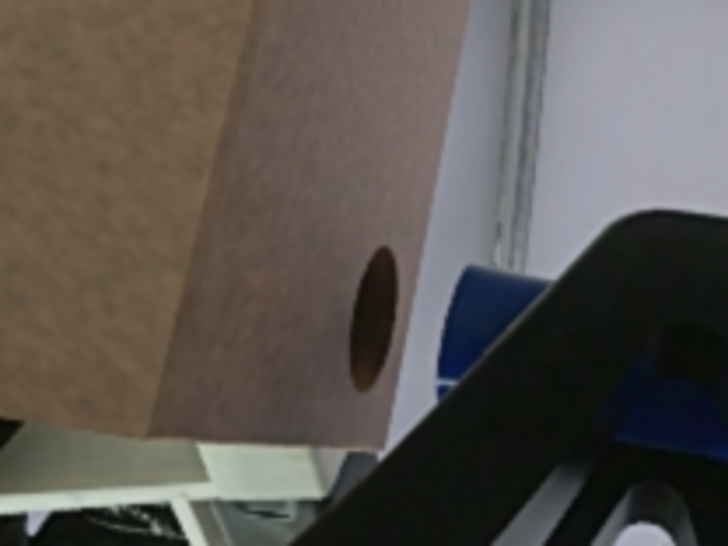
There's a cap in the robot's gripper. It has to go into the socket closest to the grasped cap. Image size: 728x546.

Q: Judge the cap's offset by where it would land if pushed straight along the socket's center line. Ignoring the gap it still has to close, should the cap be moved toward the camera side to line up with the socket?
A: No
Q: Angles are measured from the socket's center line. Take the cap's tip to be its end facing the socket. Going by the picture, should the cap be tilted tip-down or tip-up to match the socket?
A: tip-down
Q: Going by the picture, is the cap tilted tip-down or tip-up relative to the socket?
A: tip-up
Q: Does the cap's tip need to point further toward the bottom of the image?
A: Yes
